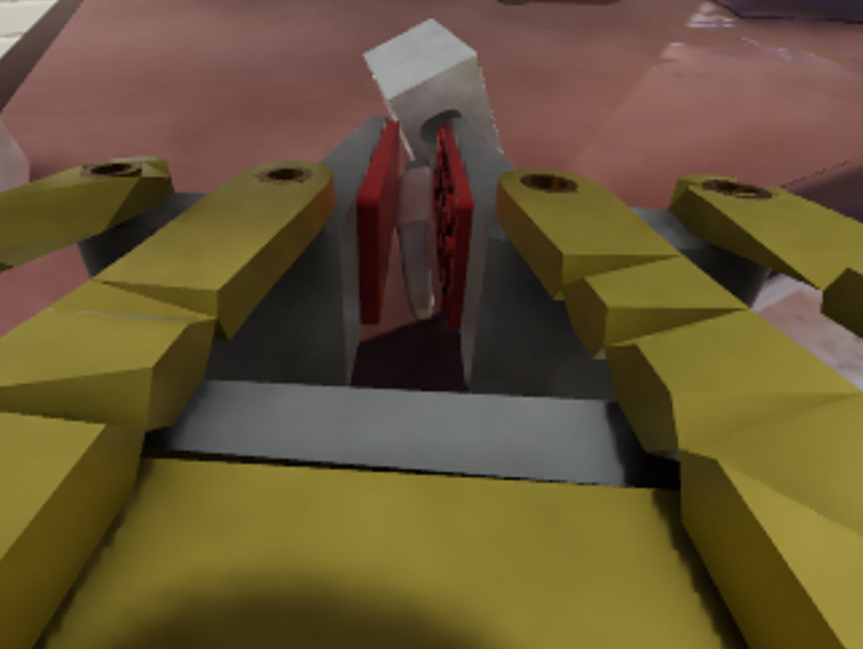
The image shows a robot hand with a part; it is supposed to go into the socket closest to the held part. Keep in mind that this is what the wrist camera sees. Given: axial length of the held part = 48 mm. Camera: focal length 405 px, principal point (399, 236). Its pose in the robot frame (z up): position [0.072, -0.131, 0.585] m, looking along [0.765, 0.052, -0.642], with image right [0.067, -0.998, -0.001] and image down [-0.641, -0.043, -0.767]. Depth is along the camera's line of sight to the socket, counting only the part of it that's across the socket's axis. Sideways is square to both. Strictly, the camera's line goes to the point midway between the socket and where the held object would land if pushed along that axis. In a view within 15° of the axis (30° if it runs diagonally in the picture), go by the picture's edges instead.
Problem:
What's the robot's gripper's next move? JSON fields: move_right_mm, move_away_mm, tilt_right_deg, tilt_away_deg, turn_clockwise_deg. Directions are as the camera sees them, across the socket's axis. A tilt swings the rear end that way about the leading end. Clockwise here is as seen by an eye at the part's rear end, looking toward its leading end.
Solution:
{"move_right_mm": 10.9, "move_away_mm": -3.3, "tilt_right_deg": 17, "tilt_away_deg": 2, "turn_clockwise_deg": 0}
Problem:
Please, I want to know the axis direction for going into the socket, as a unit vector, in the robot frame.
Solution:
[0.96, 0.29, 0.00]
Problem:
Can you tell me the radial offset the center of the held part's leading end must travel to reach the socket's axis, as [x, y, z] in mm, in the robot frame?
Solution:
[2.3, -7.4, 8.4]
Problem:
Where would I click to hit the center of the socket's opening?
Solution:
(441, 127)
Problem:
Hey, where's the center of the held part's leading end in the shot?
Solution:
(417, 161)
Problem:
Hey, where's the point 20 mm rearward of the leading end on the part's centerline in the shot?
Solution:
(416, 208)
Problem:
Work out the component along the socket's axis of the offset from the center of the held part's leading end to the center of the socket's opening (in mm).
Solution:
2.8
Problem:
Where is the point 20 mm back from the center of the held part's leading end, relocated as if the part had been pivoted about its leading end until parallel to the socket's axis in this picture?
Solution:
(437, 199)
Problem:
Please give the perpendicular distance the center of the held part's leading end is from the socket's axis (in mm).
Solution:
11.4
